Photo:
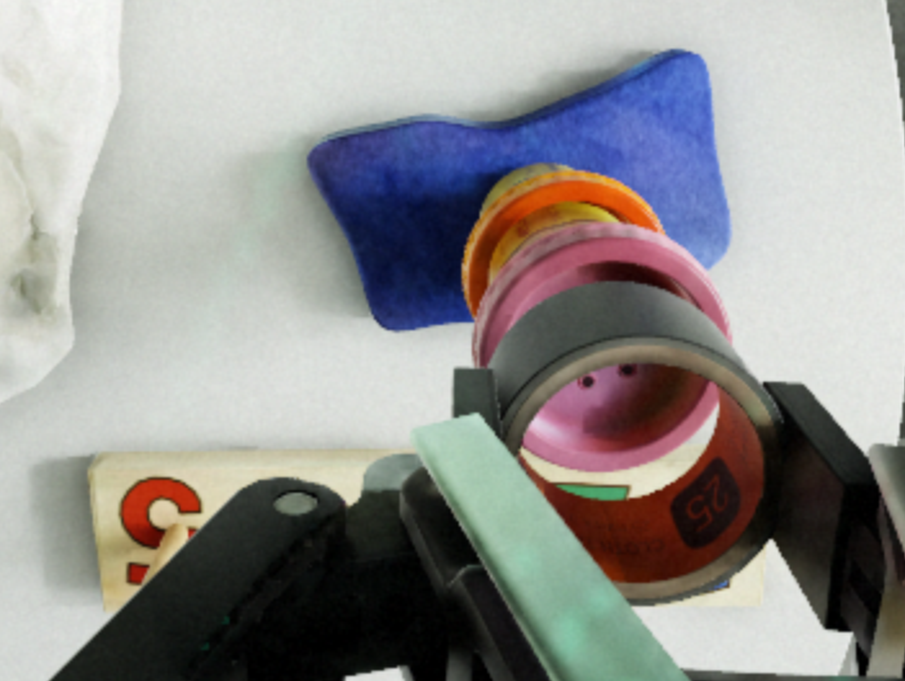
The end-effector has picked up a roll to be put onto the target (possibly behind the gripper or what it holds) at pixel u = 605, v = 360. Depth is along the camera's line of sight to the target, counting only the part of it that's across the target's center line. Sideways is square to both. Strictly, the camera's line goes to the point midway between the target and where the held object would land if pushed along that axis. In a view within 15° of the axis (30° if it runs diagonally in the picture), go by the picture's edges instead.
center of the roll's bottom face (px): [611, 404]
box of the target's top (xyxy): [480, 240, 733, 473]
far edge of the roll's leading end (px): [660, 511]
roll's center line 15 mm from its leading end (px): [627, 443]
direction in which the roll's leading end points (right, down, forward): [0.03, -0.26, 0.96]
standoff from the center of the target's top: 17.4 mm
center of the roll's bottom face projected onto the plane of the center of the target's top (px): [594, 365]
